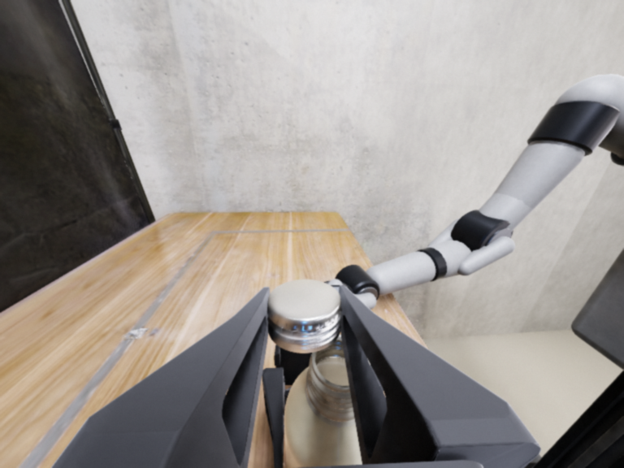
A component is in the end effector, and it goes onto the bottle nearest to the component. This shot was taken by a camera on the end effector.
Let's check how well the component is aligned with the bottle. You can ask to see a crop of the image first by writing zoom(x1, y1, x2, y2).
zoom(230, 238, 460, 468)
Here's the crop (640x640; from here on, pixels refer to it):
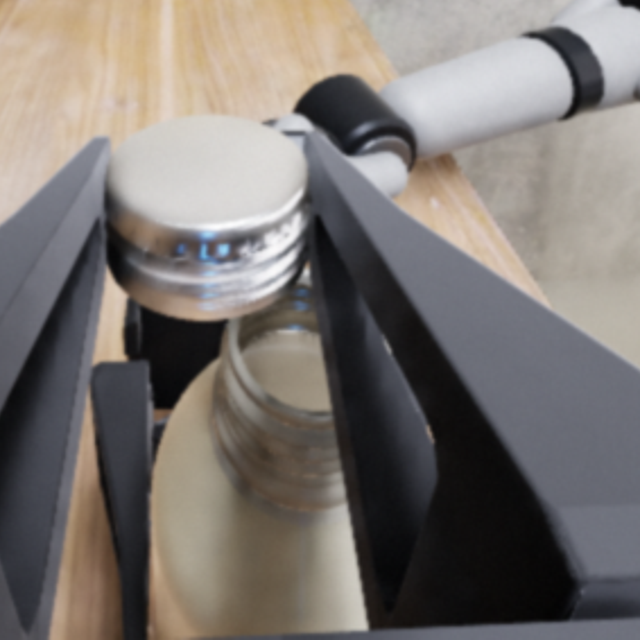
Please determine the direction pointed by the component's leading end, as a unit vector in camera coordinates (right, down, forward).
[-0.01, 0.96, 0.27]
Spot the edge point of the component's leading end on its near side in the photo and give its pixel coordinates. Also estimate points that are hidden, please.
(191, 320)
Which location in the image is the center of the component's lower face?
(207, 238)
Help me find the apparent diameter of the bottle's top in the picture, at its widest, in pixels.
173
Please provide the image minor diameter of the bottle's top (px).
148
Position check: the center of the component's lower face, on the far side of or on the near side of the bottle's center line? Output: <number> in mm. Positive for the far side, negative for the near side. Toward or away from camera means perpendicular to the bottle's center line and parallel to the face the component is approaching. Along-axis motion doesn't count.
0.7
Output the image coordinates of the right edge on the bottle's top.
(391, 343)
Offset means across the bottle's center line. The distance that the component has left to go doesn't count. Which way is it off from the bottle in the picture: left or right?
Left
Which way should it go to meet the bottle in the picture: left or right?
Right
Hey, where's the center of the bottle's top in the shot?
(308, 333)
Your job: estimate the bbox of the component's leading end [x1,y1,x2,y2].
[105, 179, 308, 320]
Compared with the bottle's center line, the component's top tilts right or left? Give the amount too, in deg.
2° left
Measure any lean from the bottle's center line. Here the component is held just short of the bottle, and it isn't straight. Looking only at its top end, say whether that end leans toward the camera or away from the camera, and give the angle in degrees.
Away from the camera, 8°
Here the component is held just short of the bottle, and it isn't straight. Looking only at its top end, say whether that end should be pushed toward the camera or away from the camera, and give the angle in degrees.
Toward the camera, 8°
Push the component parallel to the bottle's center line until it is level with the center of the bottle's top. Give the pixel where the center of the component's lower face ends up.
(206, 319)
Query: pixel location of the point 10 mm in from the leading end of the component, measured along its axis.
(207, 193)
